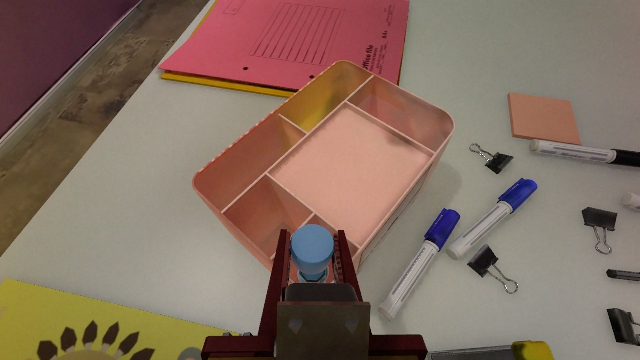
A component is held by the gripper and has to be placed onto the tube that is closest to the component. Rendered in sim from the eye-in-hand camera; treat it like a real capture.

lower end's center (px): [311, 256]
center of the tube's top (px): [312, 268]
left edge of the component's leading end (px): [292, 256]
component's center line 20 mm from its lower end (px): [312, 243]
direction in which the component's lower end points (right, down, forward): [-0.07, 0.63, 0.77]
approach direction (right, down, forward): [0.03, 0.51, 0.86]
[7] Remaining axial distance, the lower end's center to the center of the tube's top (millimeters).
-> Hard to tell from nearly end-on: about 20 to 43 mm. A side view would settle it.
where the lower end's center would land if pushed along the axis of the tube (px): [312, 265]
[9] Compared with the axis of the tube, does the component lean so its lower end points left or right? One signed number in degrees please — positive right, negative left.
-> -5
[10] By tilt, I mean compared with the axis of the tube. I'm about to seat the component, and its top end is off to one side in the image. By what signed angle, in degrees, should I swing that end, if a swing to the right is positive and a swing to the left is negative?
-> -5°
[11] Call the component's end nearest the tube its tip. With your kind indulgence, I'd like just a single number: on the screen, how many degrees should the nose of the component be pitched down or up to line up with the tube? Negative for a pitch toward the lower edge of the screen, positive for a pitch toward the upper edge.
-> +9°
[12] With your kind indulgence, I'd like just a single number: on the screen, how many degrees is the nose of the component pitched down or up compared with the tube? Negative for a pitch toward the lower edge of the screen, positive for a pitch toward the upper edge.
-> -9°
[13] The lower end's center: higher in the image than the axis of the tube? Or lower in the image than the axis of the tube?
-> higher
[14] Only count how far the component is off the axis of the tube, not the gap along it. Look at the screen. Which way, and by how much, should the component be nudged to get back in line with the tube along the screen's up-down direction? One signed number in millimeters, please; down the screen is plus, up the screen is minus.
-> +2.4 mm
